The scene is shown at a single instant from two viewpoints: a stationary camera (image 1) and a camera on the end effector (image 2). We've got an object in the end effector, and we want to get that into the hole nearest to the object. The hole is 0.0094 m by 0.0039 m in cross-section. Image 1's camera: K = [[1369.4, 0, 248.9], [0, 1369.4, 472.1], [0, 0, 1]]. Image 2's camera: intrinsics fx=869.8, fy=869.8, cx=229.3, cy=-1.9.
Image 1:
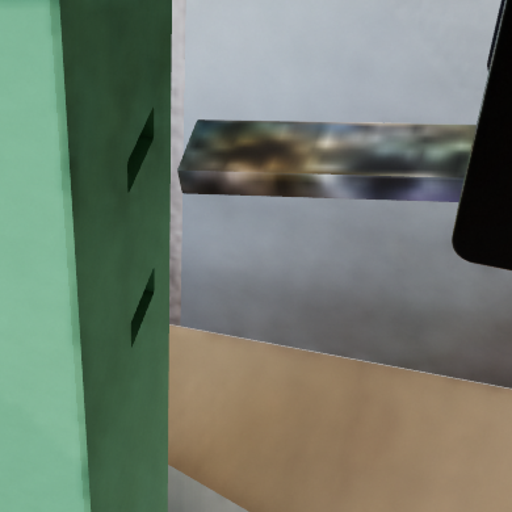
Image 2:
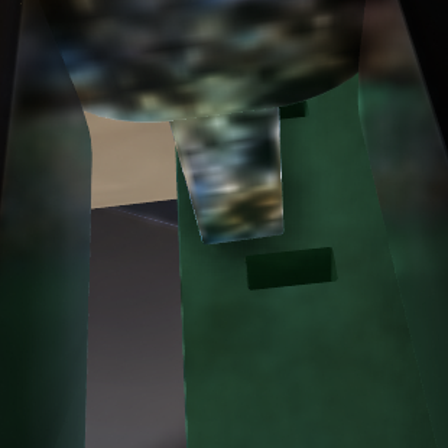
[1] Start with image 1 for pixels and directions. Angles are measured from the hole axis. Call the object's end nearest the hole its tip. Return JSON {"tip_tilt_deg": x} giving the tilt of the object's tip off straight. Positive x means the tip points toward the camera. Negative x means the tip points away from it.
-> {"tip_tilt_deg": -7}
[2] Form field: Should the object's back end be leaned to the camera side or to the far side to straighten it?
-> The back end should be leaned 7° to the far side.
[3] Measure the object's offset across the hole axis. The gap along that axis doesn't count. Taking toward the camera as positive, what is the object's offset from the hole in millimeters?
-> -6 mm
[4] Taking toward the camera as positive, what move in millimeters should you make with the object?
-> 6 mm
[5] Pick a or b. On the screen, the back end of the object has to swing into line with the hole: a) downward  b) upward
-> a
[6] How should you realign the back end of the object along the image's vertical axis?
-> Tilt it down
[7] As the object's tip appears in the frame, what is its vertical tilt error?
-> Tip tilted down
